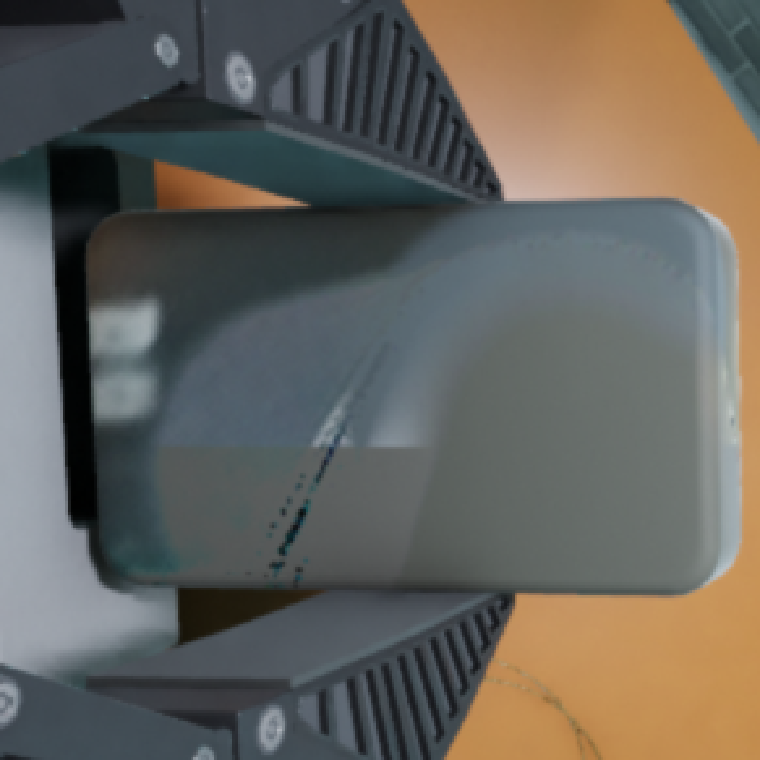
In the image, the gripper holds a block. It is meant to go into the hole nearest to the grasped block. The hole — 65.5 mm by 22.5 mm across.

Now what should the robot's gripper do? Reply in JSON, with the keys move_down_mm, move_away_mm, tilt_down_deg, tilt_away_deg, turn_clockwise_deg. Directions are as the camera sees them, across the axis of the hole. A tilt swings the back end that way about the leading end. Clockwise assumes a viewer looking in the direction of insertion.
{"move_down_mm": -11.4, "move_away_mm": 2.0, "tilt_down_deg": 0, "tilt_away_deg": 16, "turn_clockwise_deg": 0}

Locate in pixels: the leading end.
x=126, y=400

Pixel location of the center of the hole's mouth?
x=94, y=333

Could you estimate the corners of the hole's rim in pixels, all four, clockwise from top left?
x=45, y=122, x=116, y=150, x=136, y=517, x=69, y=532

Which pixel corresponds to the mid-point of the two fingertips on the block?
x=444, y=398

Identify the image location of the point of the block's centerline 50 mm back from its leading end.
x=403, y=399

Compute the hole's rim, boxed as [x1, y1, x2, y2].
[45, 122, 136, 532]

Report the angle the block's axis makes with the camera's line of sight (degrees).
50°

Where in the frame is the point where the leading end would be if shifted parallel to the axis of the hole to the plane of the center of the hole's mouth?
x=92, y=400

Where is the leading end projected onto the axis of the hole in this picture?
x=128, y=333
